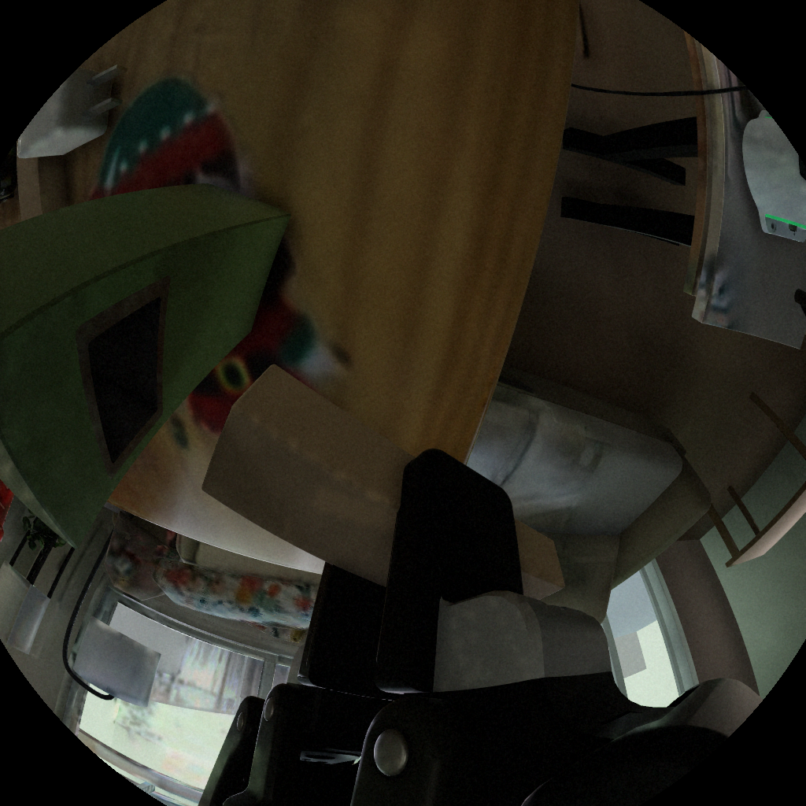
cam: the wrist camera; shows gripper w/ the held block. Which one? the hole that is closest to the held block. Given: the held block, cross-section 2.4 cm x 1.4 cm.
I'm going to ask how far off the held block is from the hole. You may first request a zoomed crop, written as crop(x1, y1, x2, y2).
crop(20, 220, 470, 670)
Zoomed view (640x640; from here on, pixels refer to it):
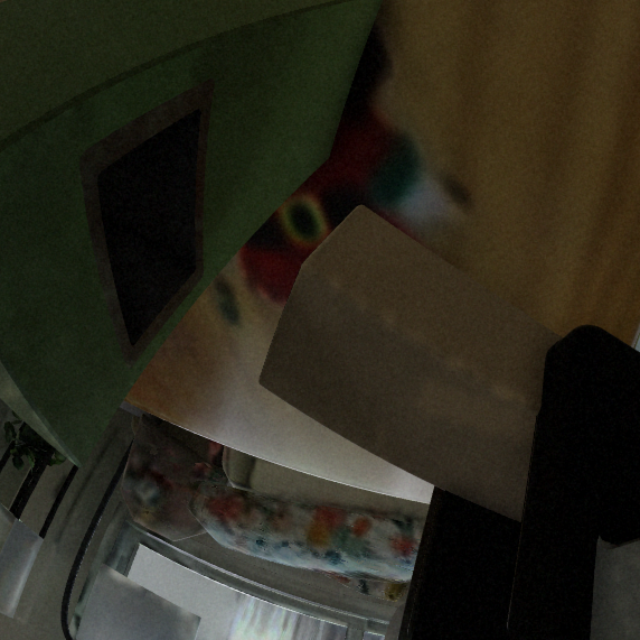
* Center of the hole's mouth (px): (156, 234)
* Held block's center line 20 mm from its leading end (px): (437, 383)
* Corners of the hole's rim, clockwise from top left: (96, 174), (201, 106), (196, 270), (132, 348)
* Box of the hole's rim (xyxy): [96, 106, 201, 348]
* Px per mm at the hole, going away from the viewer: 4.2
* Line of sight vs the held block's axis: 82°
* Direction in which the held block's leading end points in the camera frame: [-0.79, -0.55, -0.26]
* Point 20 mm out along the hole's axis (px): (298, 312)

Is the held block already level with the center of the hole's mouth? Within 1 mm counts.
No
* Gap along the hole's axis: 1.81 cm
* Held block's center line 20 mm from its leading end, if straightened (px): (448, 364)
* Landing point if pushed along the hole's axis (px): (187, 235)

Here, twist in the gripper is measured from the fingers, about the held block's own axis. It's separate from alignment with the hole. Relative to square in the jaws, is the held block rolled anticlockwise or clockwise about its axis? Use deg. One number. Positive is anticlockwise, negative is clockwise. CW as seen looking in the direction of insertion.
-3

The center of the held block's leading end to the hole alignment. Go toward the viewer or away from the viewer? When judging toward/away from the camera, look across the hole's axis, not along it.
Toward

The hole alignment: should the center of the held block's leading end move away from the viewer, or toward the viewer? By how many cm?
0.76 cm toward

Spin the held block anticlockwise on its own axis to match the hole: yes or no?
Yes

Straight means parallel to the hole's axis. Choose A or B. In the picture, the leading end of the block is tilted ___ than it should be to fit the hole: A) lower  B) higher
B

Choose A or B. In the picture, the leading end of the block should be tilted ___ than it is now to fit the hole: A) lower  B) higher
A

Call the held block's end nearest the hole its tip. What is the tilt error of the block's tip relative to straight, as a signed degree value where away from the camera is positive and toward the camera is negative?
-4°

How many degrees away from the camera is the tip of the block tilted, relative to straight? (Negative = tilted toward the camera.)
-4°
